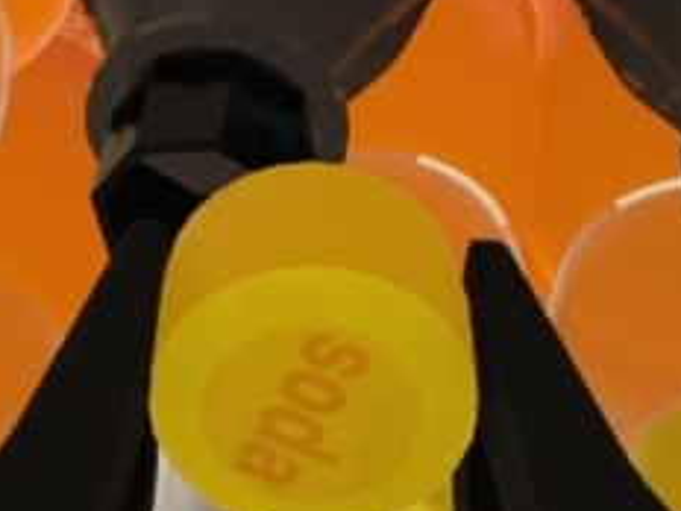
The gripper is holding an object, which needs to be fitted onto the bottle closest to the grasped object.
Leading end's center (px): [311, 292]
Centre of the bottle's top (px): [196, 222]
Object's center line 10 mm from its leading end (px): [312, 353]
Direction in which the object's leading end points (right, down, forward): [0.04, -0.45, 0.89]
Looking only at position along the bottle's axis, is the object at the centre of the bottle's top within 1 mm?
No
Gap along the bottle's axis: 15.2 mm
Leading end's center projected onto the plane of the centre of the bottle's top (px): [324, 186]
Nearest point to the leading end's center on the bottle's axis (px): [174, 326]
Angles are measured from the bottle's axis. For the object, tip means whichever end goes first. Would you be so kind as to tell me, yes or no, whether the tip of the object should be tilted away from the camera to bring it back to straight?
No
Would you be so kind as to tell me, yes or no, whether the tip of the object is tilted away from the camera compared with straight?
Yes
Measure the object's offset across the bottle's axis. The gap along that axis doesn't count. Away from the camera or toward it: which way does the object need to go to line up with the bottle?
away
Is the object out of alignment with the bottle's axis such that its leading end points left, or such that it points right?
Left
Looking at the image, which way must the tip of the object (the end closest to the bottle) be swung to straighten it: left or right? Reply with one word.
right
